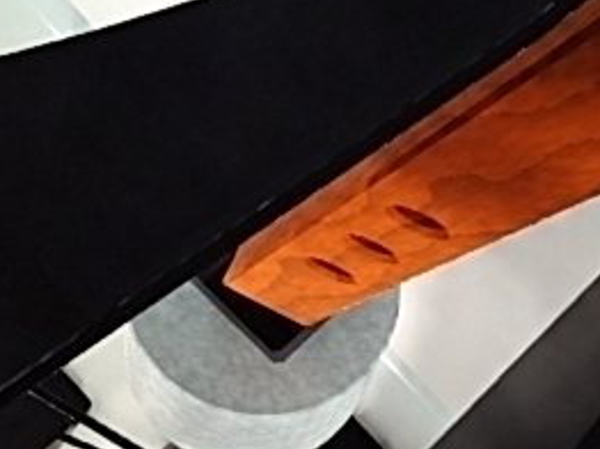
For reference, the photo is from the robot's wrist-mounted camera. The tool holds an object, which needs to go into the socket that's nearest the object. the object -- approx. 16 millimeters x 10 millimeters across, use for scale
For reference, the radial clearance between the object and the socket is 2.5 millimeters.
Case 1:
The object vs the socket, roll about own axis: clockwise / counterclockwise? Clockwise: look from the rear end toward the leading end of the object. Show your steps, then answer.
Across its leading end, its midline runs from (233, 257) to (320, 301)
Matched to the socket, that would run from (244, 242) to (310, 315)
So it's rolled about 21° counterclockwise
Answer: Counterclockwise

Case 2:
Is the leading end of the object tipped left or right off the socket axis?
Left

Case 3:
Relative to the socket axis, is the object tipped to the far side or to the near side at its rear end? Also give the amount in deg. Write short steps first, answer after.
Leading end at (277, 279)
50 mm back along its center line: (360, 229)
If it were straight, that would be at (308, 159)
The difference has a component of 51.7 px to the near side
At about 6.88 px/mm, that's 51.7 / 6.88 = 7.5 mm
Its rear end leans asin(7.5 / 50) = 9° that way, so its leading end points to the far side
Answer: Near side, 9°

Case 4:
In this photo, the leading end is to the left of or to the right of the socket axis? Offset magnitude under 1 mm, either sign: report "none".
Right

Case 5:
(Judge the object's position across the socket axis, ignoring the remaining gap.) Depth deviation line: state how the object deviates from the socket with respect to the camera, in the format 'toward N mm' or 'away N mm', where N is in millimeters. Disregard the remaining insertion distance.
toward 2.0 mm

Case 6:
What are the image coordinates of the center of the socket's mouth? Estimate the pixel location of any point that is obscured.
(263, 281)

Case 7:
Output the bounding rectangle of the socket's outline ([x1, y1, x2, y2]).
[186, 209, 338, 354]

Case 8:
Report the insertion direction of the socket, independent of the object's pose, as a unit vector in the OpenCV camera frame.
[-0.14, 0.34, 0.93]

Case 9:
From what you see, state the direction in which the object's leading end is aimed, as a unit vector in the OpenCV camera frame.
[-0.28, 0.15, 0.95]

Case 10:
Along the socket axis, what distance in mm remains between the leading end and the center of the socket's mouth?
8.3 mm

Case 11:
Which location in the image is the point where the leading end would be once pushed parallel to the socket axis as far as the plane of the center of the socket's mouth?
(273, 295)

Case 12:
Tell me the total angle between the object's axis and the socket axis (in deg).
14°
